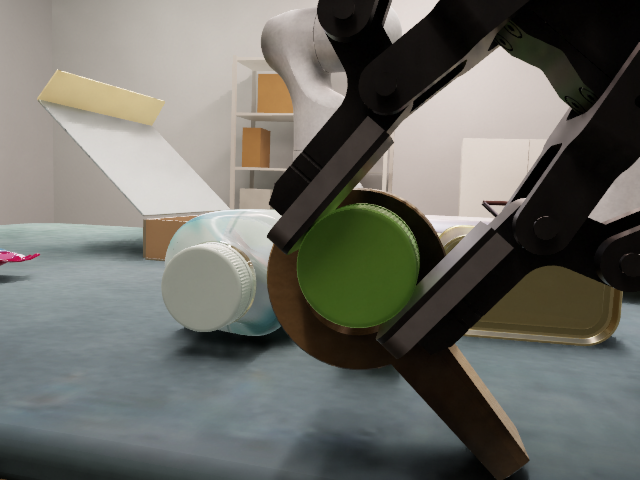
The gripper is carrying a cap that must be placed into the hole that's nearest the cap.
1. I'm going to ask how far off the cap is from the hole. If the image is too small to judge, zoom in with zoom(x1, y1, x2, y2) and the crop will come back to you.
zoom(210, 140, 450, 380)
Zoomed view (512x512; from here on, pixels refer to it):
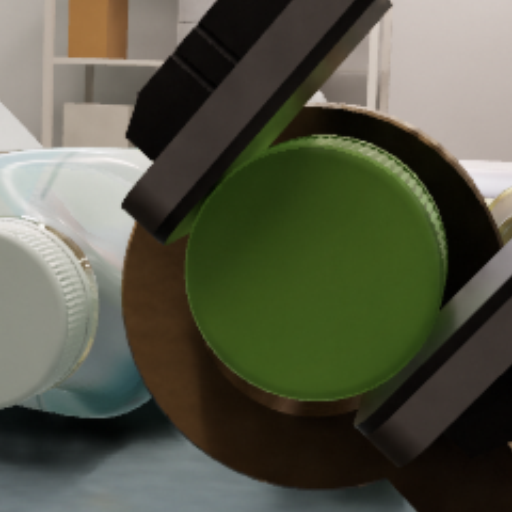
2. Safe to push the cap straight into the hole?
No. Move the cap 2.3 mm left and 6.6 mm toward the bottom of the picture. Then guide it straight in.
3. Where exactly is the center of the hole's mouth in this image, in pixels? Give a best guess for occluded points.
[310, 300]
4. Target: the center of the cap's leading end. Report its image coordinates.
[324, 255]
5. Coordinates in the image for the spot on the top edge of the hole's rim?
[311, 181]
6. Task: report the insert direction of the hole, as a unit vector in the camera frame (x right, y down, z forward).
[0.17, -0.09, 0.98]
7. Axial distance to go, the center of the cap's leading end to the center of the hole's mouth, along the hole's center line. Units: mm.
Hard to tell when looking along the axis: about 1 to 18 mm. A look from the side would help.
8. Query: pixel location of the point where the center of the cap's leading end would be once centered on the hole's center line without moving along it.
[305, 307]
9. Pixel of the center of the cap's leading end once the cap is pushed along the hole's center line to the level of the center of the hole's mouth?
[328, 250]
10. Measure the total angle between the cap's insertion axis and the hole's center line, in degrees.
1°
